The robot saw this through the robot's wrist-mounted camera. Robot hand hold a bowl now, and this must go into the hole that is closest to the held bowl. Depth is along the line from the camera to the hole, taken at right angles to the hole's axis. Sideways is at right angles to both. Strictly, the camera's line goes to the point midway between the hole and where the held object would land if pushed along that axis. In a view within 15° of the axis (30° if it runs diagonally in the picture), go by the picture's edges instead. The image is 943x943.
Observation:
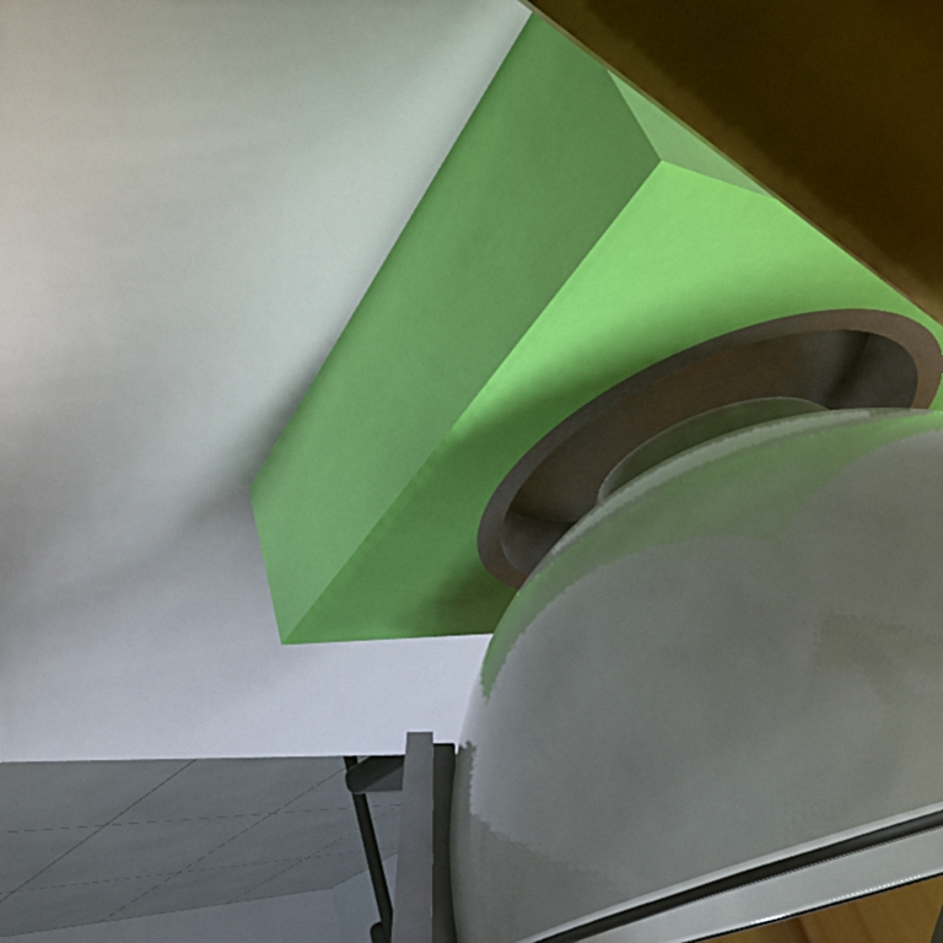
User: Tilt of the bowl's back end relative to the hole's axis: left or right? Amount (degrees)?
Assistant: Left, 3 deg
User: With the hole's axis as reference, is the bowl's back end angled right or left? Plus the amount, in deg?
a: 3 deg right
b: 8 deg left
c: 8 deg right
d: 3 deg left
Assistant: d
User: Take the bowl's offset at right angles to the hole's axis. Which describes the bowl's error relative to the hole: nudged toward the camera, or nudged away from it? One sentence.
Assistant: It's nudged toward the camera.
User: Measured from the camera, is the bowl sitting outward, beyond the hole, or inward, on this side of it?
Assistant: Inward
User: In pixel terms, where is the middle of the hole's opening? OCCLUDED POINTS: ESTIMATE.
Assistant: (707, 478)
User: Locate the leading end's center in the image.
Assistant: (714, 471)
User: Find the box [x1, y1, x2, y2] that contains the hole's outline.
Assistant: [501, 329, 917, 585]
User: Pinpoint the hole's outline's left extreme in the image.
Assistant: (516, 569)
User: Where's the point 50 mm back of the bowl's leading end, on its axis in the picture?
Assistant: (844, 776)
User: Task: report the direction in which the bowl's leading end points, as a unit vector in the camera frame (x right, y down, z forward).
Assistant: [-0.23, -0.83, 0.50]
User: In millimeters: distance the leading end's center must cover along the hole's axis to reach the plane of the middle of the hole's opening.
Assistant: 3 mm
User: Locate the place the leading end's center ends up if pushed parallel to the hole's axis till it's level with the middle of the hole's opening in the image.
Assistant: (705, 455)
